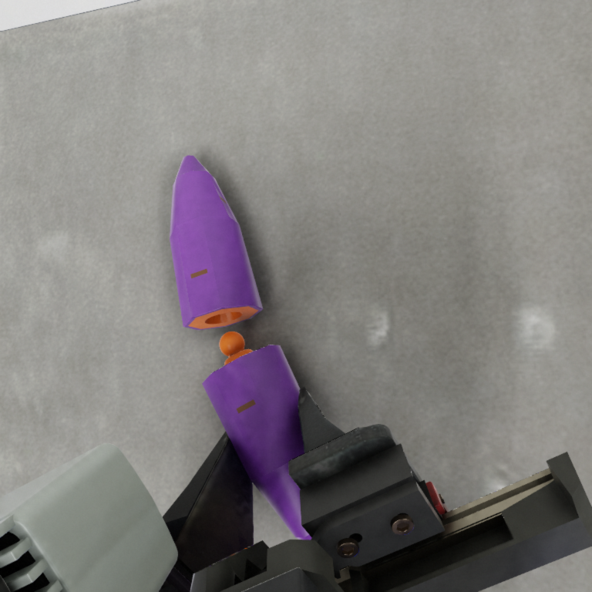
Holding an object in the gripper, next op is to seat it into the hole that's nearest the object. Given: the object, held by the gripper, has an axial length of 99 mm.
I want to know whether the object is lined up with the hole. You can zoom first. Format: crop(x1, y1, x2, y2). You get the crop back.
crop(150, 260, 290, 400)
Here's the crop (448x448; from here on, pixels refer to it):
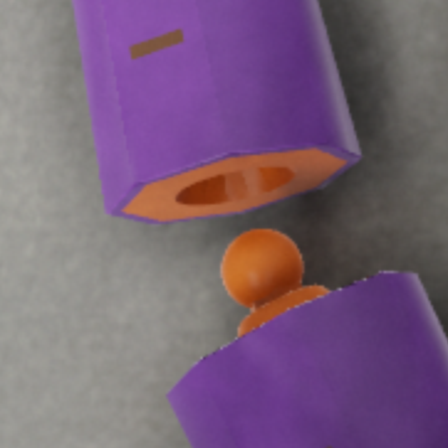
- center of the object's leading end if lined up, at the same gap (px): [248, 243]
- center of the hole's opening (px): [235, 185]

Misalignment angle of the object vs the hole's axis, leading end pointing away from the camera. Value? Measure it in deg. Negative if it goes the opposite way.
1.8
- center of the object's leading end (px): [245, 233]
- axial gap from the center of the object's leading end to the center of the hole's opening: 8.6 mm
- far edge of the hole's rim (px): [238, 198]

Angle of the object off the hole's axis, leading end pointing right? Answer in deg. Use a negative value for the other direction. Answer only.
-12.7

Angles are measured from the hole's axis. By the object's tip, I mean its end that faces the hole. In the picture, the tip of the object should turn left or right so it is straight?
right
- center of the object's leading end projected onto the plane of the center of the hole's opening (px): [231, 174]
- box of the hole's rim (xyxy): [177, 167, 292, 203]

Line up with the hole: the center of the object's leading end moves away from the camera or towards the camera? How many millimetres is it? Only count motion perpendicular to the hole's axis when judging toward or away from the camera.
away, 7.3 mm

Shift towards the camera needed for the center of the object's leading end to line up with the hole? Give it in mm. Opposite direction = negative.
-7.3
